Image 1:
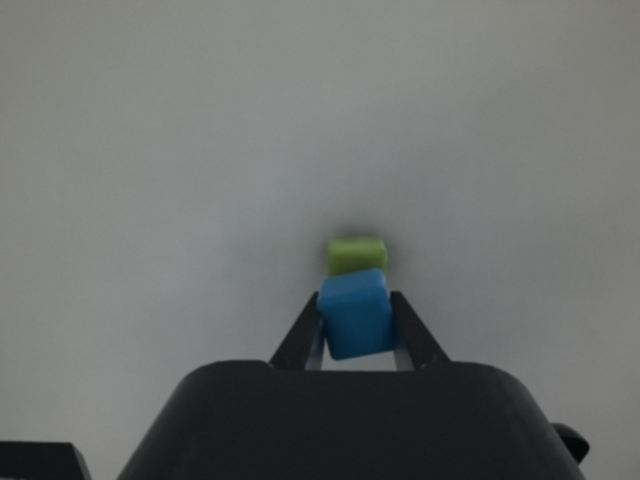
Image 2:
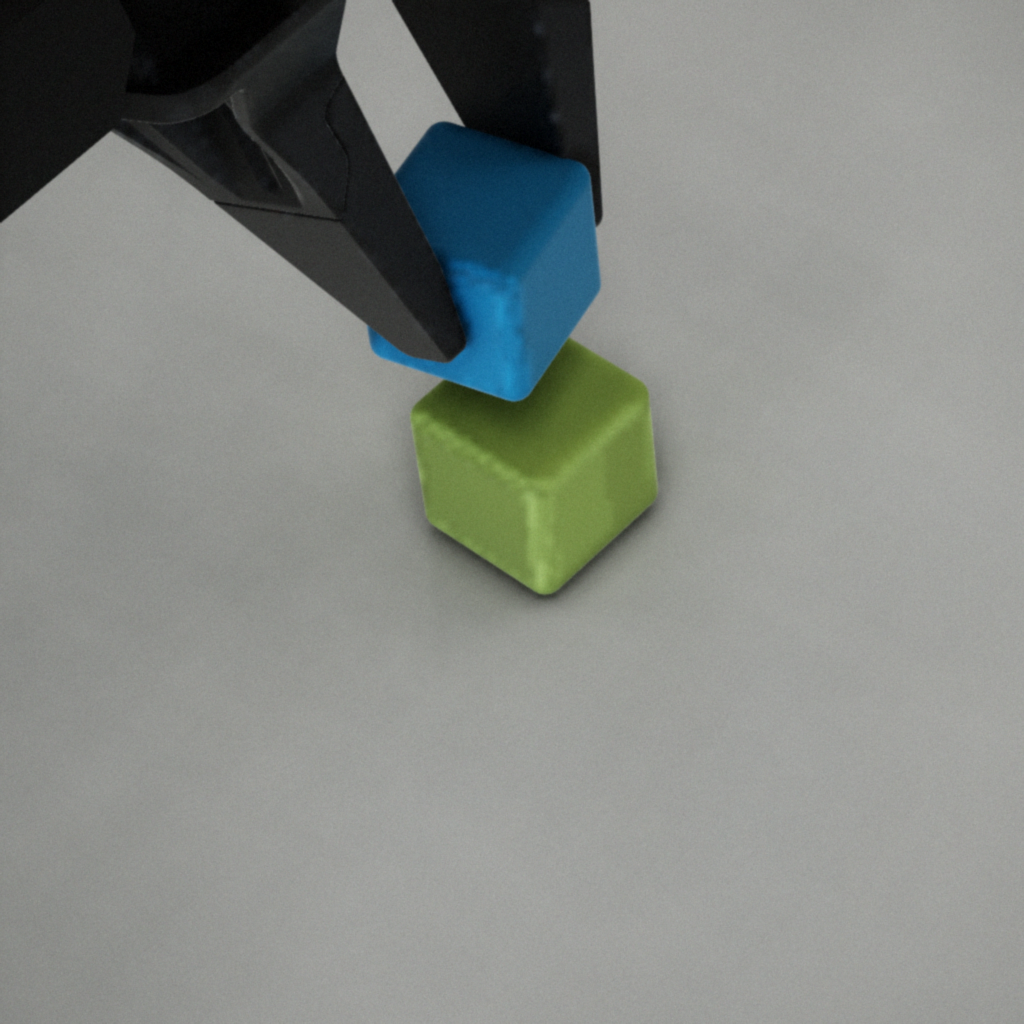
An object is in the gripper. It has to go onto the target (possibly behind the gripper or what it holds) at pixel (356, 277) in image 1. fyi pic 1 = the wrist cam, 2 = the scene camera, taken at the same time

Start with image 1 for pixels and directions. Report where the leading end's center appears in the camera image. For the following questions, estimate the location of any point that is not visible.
(357, 299)
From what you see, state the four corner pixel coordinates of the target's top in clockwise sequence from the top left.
(328, 250), (386, 251), (383, 303), (328, 301)
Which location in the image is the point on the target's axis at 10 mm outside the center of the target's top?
(357, 284)
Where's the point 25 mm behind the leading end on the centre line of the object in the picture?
(357, 325)
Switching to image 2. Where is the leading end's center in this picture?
(487, 325)
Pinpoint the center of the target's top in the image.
(527, 393)
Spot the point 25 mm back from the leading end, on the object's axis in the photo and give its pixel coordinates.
(470, 201)
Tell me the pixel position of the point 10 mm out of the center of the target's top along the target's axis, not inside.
(521, 347)
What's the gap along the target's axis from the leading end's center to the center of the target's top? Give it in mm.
10.6 mm
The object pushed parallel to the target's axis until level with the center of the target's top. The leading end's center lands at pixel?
(494, 374)
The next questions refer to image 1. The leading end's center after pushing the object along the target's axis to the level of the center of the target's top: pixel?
(356, 290)
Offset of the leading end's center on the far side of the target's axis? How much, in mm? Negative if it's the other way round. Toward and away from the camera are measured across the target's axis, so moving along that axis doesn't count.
6.4
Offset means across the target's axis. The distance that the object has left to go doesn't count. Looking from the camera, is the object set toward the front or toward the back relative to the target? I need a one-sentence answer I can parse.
It is set toward the back.
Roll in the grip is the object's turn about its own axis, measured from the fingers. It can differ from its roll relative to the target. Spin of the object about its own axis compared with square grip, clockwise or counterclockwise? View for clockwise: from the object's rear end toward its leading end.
Counterclockwise
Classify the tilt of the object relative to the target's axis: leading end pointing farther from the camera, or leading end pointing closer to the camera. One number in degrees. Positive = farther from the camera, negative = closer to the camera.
0
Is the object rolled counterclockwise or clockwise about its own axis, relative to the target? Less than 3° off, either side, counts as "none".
Counterclockwise
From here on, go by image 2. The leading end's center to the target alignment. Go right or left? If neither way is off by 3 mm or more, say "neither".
Right
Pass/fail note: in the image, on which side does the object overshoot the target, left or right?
Left
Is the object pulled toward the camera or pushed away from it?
pushed
